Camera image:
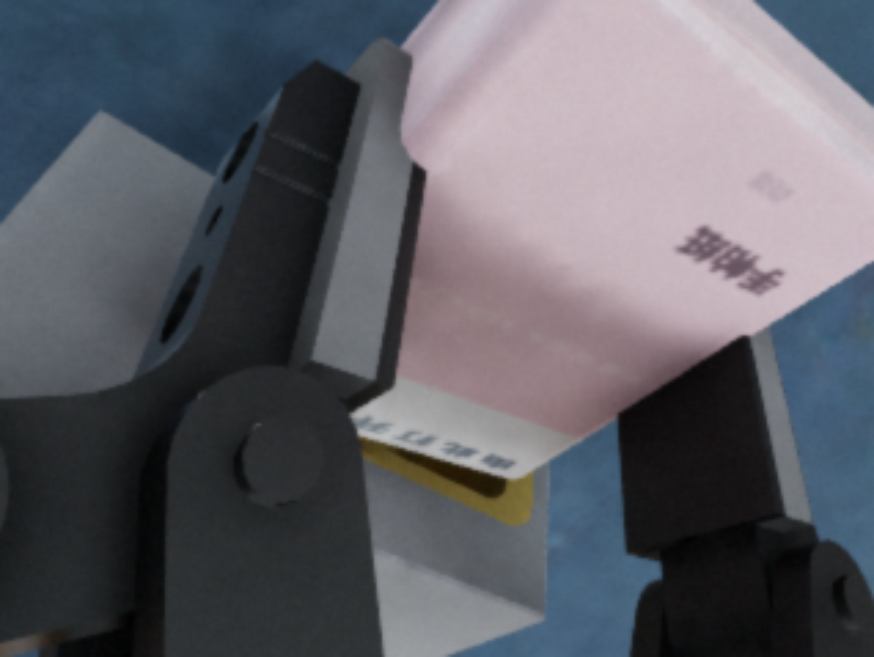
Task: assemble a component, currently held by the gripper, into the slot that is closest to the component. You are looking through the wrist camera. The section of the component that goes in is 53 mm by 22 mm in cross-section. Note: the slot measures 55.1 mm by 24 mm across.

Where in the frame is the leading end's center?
[376, 378]

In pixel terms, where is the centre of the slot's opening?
[383, 371]

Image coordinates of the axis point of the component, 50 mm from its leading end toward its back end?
[609, 177]

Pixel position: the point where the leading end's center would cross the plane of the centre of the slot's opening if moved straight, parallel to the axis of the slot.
[351, 395]

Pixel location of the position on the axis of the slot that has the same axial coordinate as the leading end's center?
[407, 354]

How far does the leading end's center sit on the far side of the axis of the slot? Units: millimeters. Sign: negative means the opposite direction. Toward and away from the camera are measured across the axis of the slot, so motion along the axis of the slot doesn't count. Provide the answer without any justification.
-7.6

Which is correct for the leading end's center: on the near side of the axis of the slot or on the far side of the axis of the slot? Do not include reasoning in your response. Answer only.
near side

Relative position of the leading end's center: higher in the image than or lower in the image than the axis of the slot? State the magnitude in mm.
lower, 0.3 mm

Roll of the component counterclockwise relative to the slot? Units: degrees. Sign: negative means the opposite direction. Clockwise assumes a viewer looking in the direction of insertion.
+6.8

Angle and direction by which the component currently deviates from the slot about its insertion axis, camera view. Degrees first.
6.8° counterclockwise

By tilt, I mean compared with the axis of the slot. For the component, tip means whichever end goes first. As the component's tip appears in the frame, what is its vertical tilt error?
Tip tilted down

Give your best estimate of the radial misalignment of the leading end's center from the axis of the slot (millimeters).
7.6 mm
